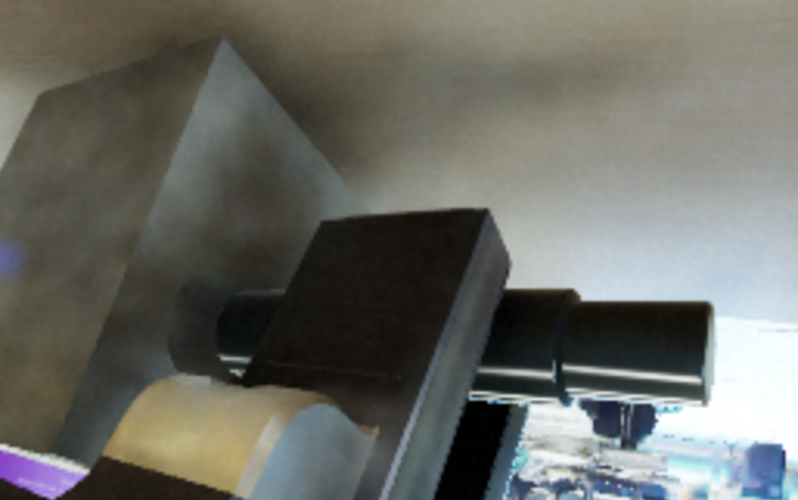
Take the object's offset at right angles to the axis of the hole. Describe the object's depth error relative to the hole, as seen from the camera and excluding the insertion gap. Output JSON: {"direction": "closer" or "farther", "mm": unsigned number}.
{"direction": "farther", "mm": 1.5}
